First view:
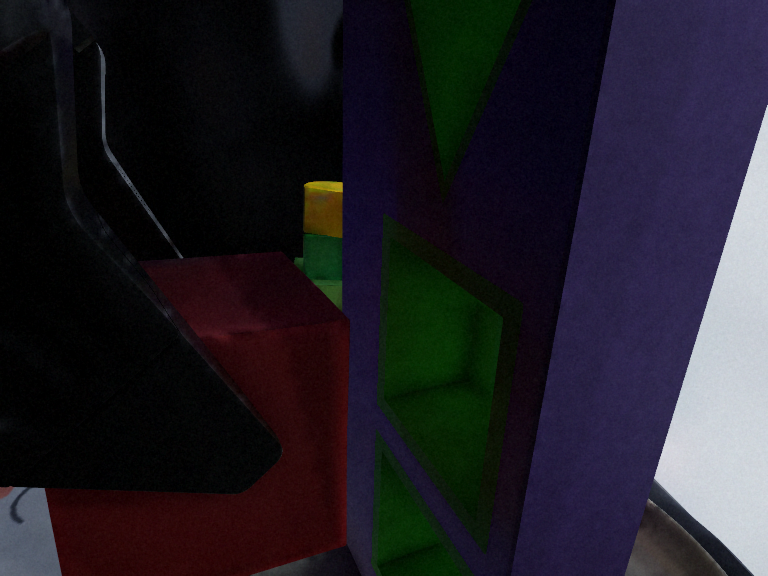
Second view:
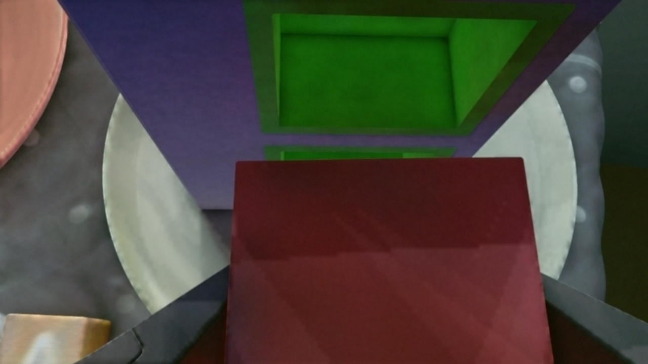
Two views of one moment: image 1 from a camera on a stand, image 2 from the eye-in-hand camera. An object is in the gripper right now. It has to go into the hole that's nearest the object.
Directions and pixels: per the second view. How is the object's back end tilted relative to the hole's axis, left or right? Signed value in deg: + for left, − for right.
0
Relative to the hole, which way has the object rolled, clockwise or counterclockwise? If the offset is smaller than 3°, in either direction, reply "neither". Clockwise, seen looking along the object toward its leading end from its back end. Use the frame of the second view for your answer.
counterclockwise
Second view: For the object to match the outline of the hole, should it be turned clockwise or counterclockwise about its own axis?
clockwise
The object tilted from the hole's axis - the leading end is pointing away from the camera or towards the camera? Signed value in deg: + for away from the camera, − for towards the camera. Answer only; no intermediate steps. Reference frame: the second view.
2
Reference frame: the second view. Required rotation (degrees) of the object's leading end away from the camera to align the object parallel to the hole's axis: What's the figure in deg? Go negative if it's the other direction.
-2
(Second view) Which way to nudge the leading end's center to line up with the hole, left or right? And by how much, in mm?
4 mm right
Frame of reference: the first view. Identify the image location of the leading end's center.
(312, 382)
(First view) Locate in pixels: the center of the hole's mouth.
(429, 368)
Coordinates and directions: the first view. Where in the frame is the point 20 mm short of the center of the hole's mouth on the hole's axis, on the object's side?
(353, 384)
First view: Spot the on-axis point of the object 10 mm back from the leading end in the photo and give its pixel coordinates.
(268, 390)
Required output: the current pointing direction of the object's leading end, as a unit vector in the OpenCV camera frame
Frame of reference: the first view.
[0.91, -0.10, 0.40]
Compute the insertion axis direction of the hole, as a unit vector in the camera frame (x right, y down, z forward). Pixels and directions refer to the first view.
[0.91, -0.14, 0.39]
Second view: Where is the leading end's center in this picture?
(370, 201)
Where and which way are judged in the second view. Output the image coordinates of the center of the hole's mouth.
(384, 83)
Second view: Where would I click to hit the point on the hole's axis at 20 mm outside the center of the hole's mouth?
(388, 164)
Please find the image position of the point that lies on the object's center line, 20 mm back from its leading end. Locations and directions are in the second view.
(373, 294)
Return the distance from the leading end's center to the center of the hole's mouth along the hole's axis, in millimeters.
29
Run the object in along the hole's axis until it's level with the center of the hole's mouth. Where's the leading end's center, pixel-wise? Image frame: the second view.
(365, 83)
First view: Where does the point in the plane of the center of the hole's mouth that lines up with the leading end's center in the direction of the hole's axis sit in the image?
(421, 359)
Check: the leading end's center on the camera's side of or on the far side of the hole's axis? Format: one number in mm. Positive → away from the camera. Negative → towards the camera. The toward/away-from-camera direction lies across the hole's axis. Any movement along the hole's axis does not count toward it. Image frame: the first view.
4
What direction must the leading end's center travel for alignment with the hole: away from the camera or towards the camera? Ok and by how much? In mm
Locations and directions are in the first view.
4 mm towards
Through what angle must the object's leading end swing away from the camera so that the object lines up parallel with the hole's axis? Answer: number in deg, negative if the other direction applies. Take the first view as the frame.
-1
